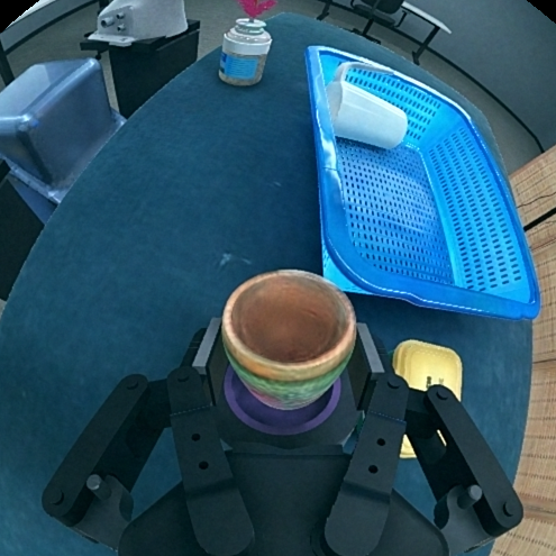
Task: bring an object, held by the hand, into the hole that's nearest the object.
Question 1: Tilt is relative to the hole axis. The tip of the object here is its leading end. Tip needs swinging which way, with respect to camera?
Toward the camera.
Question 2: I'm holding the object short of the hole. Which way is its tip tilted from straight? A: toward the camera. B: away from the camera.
B
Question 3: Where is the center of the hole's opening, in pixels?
(282, 380)
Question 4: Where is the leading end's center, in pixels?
(287, 374)
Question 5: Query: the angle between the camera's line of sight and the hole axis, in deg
33°
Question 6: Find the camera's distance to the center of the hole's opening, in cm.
16.7 cm
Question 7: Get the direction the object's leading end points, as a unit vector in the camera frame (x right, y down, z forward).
[-0.01, 0.62, 0.78]
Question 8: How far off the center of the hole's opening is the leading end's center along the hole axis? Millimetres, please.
7.2 mm
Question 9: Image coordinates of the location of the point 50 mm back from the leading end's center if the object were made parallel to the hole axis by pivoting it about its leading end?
(291, 308)
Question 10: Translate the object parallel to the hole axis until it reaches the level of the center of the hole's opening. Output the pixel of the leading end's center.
(286, 381)
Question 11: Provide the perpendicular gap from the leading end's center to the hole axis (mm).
2.4 mm
